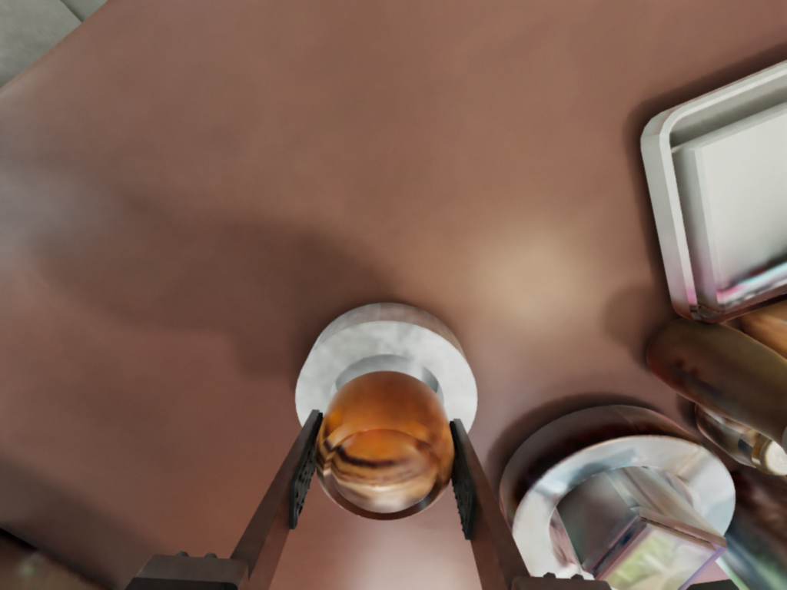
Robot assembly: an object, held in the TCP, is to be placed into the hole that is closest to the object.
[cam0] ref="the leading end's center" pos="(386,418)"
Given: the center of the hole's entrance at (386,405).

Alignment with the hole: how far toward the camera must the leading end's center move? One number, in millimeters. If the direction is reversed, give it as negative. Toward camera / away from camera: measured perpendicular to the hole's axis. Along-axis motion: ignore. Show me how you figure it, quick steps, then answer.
Leading end at (386,418), hole at (386,405)
Gap along the axis ≈ 20.2 mm
Pushed straight in, it lands at (386,396)
Its miss has a component of 8.5 px toward the camera
Scale that way ≈ 1.35 px/mm
Offset = 8.5 / 1.35 = 6.3 mm
So: -6.3
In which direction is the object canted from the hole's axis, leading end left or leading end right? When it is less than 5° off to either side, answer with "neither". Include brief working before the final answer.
Leading end at (386,418)
30 mm back along its center line: (384,461)
If it were straight, that would be at (385,460)
The difference has a component of 1.1 px left
At about 2.09 px/mm, that's 1.1 / 2.09 = 0.5 mm
Its rear end leans asin(0.5 / 30) = 1° that way, so its leading end points right
So: neither
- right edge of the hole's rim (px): (443,406)
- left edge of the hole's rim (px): (328,404)
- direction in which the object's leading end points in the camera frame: [0.01, -0.32, 0.95]
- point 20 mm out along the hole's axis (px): (385,427)
